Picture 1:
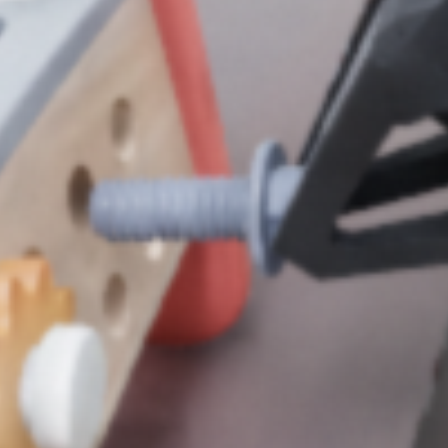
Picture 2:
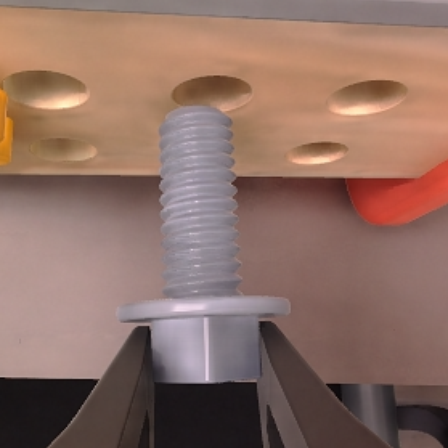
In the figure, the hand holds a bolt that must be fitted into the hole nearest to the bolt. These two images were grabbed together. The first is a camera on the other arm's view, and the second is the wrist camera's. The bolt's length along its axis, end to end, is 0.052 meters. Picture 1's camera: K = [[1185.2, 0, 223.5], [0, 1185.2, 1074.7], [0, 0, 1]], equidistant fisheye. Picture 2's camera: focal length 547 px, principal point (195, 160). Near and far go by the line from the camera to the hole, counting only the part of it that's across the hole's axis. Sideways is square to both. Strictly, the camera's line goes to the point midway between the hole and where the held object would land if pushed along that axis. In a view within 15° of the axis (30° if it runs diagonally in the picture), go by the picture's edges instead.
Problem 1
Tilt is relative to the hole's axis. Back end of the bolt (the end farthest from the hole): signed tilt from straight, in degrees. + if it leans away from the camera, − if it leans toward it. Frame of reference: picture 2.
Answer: 2°
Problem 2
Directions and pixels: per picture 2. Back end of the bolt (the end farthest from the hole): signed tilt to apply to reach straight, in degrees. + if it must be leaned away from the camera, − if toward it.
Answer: -2°
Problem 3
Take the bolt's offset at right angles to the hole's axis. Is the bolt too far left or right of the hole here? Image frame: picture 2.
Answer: left
